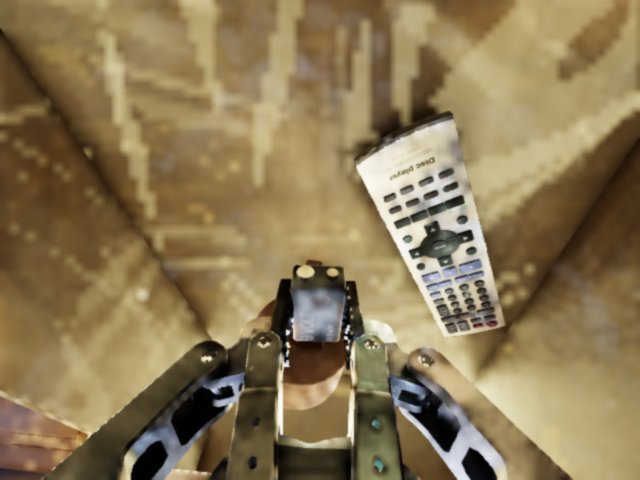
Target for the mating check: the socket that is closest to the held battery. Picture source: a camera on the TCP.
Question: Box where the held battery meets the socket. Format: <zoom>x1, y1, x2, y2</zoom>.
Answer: <zoom>230, 230, 380, 380</zoom>
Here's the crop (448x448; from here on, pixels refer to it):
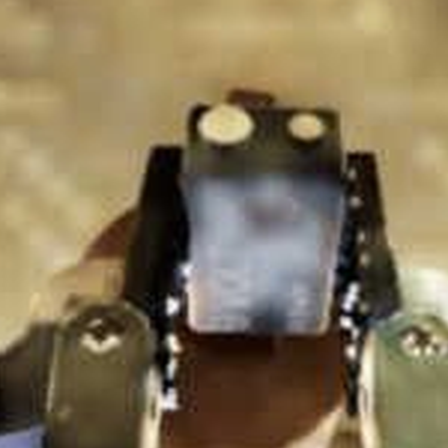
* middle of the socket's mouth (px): x=218, y=304
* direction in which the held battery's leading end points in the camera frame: [-0.03, 0.78, 0.63]
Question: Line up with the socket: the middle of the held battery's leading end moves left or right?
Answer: left
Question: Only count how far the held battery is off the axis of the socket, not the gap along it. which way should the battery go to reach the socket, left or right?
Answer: left
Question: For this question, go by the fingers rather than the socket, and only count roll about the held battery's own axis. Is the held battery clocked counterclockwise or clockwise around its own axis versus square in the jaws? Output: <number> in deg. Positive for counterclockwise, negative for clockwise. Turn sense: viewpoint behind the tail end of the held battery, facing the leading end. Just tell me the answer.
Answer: -0.1
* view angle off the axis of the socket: 29.8 degrees
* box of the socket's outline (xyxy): [141, 254, 288, 358]
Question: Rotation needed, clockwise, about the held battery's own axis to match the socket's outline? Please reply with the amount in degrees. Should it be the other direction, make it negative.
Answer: 4.9
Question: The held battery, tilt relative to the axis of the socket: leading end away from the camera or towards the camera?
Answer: towards
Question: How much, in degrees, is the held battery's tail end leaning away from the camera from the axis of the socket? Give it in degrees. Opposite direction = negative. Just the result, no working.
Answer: 1.9
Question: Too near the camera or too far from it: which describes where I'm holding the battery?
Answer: Too near the camera.
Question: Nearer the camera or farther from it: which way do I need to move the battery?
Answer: Farther from it.
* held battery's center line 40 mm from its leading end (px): x=264, y=158
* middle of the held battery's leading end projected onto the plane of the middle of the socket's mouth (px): x=254, y=318
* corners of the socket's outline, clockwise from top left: x=161, y=254, x=288, y=274, x=280, y=358, x=141, y=336
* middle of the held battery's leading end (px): x=258, y=296
